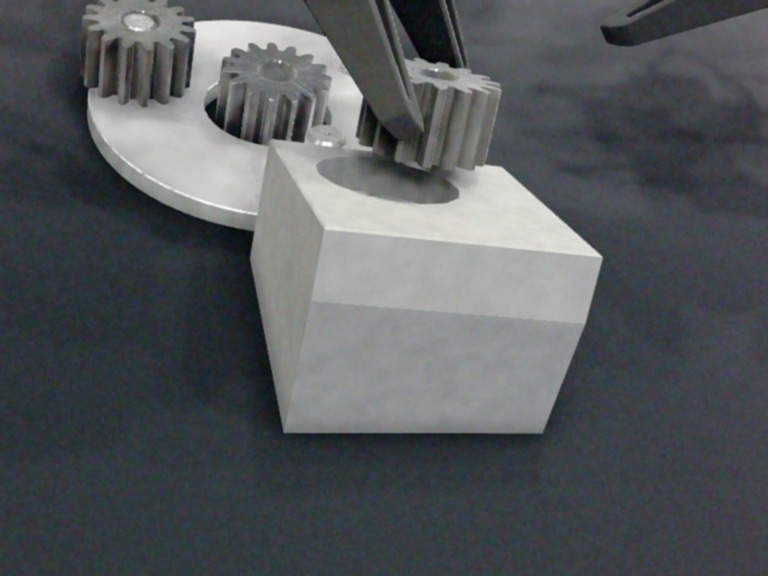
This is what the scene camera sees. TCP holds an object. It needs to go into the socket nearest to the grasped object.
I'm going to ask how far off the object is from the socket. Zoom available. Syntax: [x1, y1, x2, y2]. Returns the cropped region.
[260, 10, 590, 340]
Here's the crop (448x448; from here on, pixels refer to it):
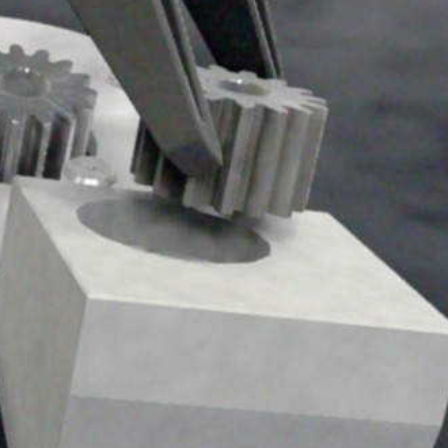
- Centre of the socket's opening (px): (174, 230)
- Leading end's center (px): (217, 190)
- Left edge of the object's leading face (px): (129, 172)
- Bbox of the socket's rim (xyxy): [76, 199, 270, 263]
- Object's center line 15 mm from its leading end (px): (230, 128)
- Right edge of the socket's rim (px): (271, 250)
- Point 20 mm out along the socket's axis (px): (190, 145)
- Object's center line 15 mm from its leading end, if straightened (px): (230, 128)
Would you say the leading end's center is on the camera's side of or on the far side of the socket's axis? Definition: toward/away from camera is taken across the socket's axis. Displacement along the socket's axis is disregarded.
Far side
